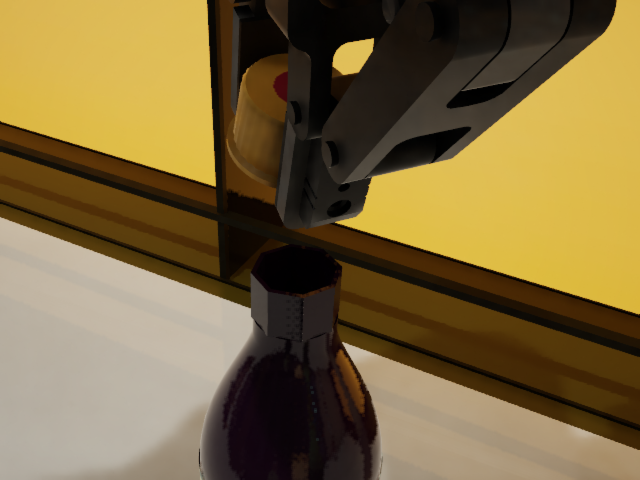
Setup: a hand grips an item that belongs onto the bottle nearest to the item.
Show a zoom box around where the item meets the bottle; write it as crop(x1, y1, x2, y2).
crop(140, 100, 420, 380)
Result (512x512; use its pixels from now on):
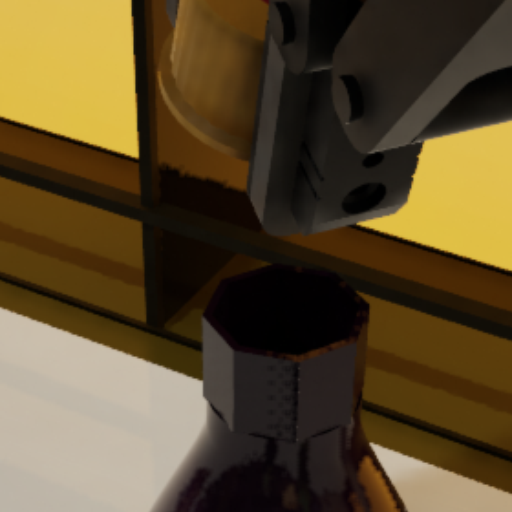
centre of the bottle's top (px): (287, 309)
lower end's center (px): (269, 84)
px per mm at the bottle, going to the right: 6.4
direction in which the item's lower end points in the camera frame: [-0.21, 0.62, 0.76]
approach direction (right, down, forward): [-0.04, 0.83, 0.56]
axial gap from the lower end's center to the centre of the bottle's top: 33.3 mm
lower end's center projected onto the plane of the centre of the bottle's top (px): (266, 268)
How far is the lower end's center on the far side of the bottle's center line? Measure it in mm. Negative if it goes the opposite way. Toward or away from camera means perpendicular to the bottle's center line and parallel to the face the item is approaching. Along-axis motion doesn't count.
+11.0
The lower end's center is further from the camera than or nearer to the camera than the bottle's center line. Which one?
further
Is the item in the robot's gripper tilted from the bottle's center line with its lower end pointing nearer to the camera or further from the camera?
further
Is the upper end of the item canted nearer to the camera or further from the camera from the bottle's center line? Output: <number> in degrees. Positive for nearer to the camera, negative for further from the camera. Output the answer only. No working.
+17
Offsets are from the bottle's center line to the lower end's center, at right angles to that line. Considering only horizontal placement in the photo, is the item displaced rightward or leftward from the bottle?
It's displaced leftward.
